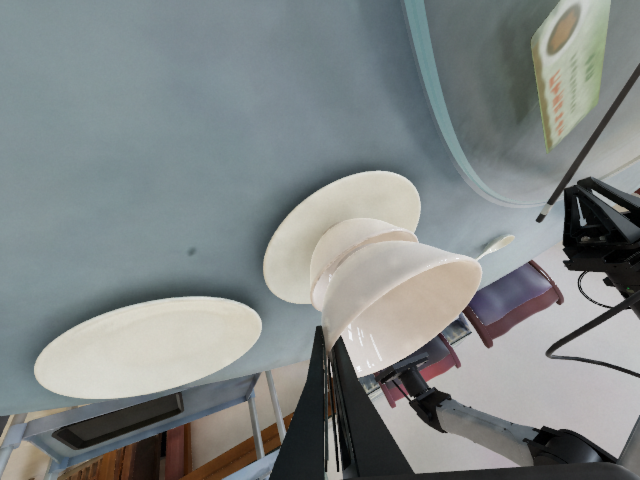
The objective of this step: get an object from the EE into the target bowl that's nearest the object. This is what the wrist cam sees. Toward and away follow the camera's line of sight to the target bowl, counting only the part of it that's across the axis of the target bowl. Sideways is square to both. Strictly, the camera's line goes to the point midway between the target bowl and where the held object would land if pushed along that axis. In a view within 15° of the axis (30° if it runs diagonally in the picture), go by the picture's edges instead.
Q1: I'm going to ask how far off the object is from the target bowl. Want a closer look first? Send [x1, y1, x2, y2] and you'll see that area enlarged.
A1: [230, 130, 510, 410]
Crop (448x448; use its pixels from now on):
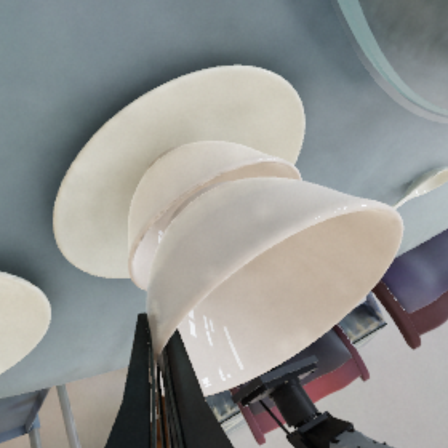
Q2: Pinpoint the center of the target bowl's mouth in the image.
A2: (219, 235)
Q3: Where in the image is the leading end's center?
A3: (209, 221)
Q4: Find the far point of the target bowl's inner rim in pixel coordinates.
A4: (239, 263)
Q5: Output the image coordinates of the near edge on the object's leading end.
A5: (190, 195)
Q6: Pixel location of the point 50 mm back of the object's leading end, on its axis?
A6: (274, 306)
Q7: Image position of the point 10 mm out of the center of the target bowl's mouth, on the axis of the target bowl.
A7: (228, 249)
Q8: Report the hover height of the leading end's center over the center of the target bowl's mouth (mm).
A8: 5.0 mm
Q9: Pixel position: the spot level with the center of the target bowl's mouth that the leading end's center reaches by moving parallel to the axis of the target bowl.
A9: (204, 214)
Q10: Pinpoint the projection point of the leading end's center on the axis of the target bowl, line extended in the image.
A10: (223, 242)
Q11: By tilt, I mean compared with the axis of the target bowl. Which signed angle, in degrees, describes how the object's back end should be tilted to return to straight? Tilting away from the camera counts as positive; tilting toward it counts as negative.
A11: +6°
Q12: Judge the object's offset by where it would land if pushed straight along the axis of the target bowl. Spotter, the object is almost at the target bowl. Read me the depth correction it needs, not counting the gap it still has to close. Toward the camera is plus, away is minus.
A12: -29.2 mm
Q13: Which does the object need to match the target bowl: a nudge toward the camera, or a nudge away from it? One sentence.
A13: It needs a nudge away from the camera.
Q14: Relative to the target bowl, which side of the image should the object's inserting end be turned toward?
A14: Right
